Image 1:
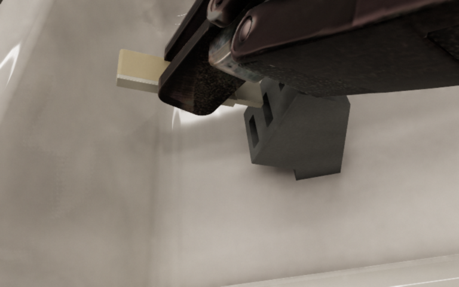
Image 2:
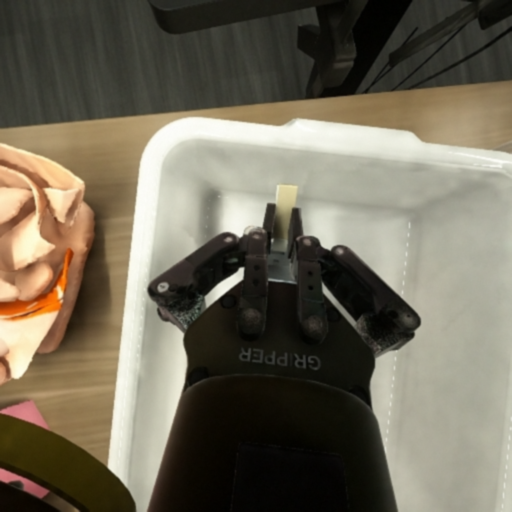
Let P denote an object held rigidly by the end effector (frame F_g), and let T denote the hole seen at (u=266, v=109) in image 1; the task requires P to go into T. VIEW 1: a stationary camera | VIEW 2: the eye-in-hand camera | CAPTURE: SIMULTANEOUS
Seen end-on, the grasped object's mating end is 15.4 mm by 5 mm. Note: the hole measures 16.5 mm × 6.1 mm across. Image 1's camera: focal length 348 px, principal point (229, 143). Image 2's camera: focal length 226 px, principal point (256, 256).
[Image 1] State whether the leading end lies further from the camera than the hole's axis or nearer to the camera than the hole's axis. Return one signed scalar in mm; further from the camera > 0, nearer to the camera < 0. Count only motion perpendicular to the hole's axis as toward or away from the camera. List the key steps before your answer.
Image 1: leading end at (260, 94), hole at (266, 109)
Image 2: leading end at (279, 250), hole at (275, 252)
Let g be the gap along the axis, d the offset away from image 1's camera, and s the offset downward in image 1
s ≈ -5.2 mm
In image 1 it looks 3.8 mm out along the axis: 0.92 g + 0.4 d + 0.01 s = 3.8
In image 2 it looks 3.4 mm across the axis (right is positive): 0.67 d - 0.74 s = 3.4
Solving: g = 4.5 mm, d = -0.7 mm
Answer: -0.7

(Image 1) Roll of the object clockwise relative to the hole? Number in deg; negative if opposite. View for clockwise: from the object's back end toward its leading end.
4

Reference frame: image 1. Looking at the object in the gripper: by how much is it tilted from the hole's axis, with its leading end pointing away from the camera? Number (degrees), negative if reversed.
2
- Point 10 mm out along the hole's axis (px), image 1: (244, 104)
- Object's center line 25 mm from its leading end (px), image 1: (201, 83)
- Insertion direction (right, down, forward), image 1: [0.94, 0.14, 0.32]
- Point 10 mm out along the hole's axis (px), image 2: (276, 242)
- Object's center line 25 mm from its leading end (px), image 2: (282, 223)
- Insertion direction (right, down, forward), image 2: [-0.09, 0.86, 0.49]
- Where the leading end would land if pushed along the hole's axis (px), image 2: (278, 255)
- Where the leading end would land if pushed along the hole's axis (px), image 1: (270, 96)
